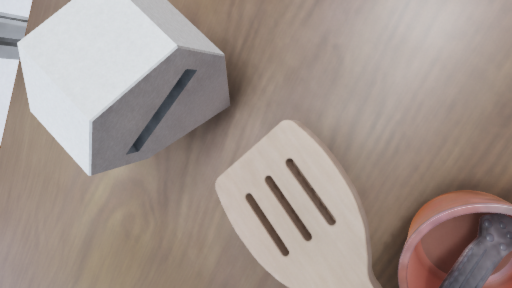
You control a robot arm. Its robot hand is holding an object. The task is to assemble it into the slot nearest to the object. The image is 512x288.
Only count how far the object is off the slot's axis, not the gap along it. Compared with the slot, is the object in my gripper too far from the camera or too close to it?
It's too close to the camera.

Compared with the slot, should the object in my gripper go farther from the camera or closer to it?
It should go farther from the camera.

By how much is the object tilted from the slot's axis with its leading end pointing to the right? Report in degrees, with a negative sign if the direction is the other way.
11

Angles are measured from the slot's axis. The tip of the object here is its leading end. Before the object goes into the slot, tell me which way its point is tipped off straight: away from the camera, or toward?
Away

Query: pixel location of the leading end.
[252, 149]

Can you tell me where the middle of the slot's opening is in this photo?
[160, 113]

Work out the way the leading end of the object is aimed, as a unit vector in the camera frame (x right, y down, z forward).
[-0.55, -0.79, 0.26]

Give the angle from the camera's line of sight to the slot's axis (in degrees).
67

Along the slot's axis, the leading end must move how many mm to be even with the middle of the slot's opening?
36.3 mm

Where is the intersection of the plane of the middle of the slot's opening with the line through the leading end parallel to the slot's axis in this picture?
[181, 80]

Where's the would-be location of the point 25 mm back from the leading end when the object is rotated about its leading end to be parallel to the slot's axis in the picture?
[304, 201]
